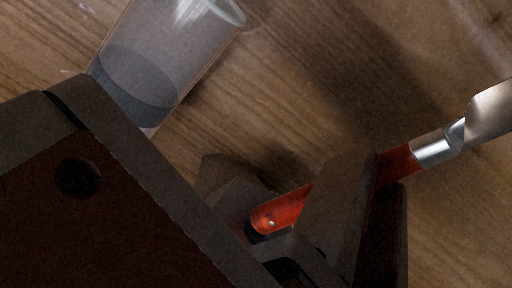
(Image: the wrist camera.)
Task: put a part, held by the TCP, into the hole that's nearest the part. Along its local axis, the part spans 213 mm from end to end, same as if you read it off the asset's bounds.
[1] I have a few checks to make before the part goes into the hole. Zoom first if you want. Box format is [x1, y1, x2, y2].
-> [210, 180, 310, 280]
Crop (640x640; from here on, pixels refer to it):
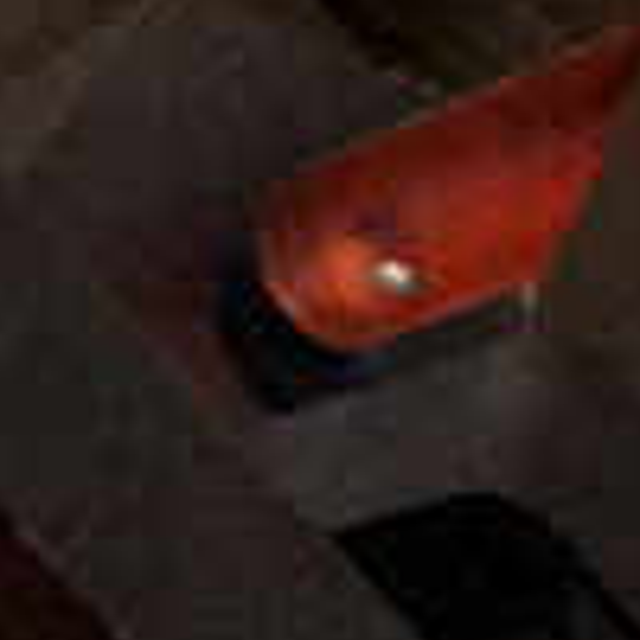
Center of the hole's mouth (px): (299, 330)
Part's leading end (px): (289, 276)
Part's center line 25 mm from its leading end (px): (527, 175)
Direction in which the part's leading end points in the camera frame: [-0.70, 0.43, 0.57]
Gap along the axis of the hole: 1.5 mm
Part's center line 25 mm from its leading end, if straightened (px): (499, 189)
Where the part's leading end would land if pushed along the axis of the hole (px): (277, 281)
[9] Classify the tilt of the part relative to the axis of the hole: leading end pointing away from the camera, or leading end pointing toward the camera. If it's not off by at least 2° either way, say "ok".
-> Toward
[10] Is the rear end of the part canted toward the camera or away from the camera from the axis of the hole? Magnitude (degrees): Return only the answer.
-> Away, 8°
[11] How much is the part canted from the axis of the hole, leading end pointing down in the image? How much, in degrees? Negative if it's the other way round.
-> +1
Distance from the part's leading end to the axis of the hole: 4.2 mm
